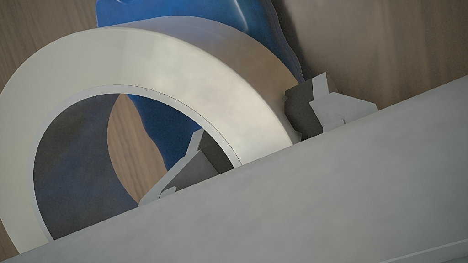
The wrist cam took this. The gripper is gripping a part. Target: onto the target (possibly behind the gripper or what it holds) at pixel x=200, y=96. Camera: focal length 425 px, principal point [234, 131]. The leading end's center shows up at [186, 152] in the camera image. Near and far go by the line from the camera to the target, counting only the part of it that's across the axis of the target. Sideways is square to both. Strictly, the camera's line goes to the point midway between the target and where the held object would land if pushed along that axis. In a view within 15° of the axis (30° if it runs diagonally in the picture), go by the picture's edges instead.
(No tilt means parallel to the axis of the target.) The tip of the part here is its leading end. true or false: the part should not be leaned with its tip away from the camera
true
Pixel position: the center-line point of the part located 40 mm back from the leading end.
[146, 193]
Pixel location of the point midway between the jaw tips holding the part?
[268, 116]
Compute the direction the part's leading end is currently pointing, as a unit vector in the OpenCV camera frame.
[0.25, -0.32, 0.91]
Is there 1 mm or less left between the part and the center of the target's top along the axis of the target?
no
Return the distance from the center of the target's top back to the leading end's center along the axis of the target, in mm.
21.5 mm
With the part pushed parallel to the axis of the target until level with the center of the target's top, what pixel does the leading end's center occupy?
[208, 135]
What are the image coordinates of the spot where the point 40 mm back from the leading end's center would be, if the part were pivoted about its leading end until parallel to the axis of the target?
[131, 195]
